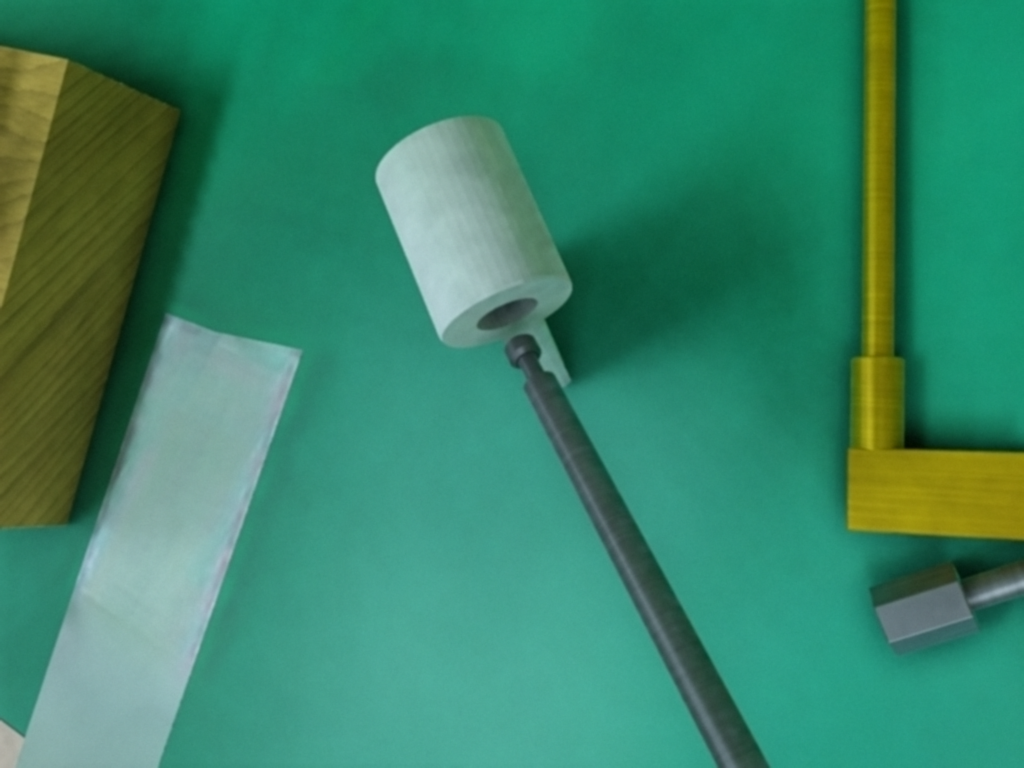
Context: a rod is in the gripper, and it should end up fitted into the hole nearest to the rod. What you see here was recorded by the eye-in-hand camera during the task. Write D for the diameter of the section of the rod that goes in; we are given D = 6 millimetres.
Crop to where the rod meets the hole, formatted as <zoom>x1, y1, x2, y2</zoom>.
<zoom>380, 250, 650, 520</zoom>
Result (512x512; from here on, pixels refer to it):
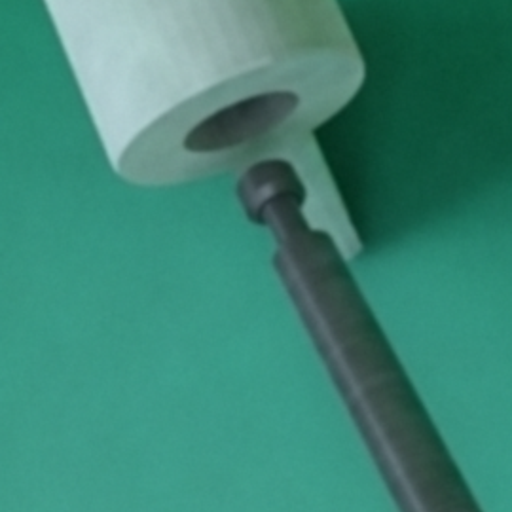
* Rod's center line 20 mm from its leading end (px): (345, 332)
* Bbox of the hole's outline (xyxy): [183, 91, 299, 152]
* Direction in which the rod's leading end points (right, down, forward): [-0.35, -0.70, 0.63]
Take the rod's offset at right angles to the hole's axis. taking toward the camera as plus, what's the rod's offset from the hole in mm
-7.4 mm
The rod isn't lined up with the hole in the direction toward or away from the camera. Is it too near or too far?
Too far
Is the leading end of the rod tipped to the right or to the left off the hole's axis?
Left
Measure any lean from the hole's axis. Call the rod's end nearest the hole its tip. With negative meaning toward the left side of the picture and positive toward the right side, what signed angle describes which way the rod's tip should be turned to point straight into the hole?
+4°
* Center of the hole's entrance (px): (241, 122)
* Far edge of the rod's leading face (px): (271, 195)
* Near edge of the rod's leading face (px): (253, 158)
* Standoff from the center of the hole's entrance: 3.3 mm
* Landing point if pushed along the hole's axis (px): (249, 146)
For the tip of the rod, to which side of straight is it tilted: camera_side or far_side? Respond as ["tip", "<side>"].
["tip", "far_side"]
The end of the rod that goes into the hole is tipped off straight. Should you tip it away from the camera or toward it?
toward
